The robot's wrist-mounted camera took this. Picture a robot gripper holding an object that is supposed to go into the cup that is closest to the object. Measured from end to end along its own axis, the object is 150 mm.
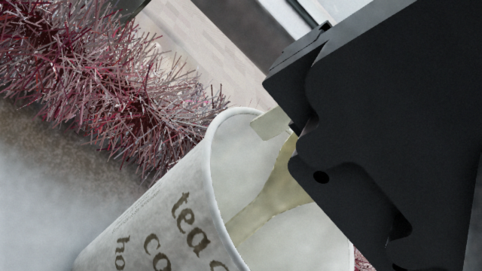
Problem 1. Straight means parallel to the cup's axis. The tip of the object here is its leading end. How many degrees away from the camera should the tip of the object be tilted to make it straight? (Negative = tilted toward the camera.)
-11°

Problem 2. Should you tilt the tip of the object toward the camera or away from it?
toward

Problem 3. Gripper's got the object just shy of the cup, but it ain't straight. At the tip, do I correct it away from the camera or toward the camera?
Toward

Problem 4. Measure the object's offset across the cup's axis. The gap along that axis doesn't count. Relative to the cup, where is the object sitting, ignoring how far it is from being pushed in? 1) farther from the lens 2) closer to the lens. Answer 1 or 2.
2

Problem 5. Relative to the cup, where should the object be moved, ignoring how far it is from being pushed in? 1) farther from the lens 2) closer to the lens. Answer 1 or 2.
1

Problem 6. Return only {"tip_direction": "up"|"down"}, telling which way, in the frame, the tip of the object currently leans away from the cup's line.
{"tip_direction": "up"}

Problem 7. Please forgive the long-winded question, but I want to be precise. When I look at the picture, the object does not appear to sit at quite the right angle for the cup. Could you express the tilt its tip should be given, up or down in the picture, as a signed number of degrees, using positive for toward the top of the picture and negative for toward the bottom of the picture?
-5°

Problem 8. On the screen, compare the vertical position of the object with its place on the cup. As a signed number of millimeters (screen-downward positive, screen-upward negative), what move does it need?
+29.3 mm
